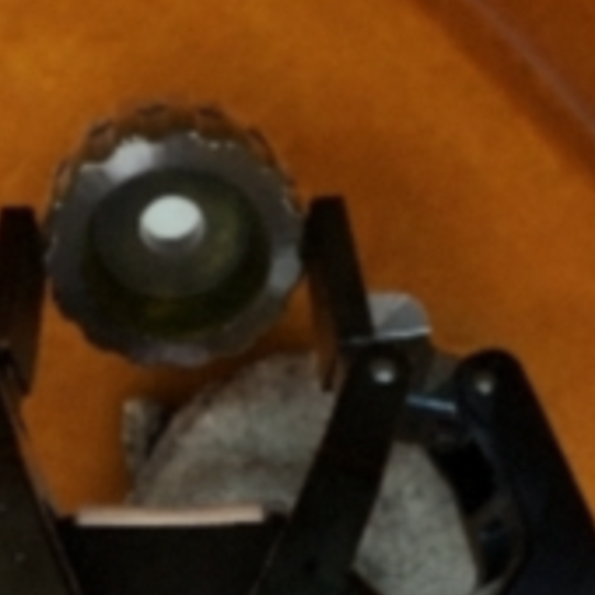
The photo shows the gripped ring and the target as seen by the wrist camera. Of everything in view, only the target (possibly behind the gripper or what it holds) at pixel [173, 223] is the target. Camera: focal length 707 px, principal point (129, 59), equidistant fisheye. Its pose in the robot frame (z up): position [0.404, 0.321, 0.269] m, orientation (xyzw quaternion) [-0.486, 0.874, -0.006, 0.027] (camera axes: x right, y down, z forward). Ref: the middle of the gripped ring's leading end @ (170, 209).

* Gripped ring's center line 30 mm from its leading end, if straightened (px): (172, 233)
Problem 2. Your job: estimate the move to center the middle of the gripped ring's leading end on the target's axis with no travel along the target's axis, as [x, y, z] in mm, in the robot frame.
[-4.7, 1.8, 0.0]
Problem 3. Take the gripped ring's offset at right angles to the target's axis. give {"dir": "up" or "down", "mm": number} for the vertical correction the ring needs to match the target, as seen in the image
{"dir": "down", "mm": 4.9}
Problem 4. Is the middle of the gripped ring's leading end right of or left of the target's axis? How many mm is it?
Left, 0.9 mm
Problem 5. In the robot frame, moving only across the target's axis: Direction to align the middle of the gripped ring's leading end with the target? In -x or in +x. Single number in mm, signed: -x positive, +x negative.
4.7
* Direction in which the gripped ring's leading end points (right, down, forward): [0.02, -0.14, 0.99]
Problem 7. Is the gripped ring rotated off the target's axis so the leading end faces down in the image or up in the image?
Up
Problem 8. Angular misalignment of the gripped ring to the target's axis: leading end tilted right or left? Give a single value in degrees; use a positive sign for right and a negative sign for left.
-1
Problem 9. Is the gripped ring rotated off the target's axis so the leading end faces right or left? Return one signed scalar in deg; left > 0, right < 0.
1
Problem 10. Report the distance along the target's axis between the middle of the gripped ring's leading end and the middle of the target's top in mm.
Can't tell exactly from nearly end-on: about 0 to 12 mm. A side view would help.
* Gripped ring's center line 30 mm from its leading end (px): (175, 256)
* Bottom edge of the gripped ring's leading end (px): (168, 315)
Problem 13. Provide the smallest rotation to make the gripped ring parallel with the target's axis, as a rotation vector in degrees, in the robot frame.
[4, 9, 0]
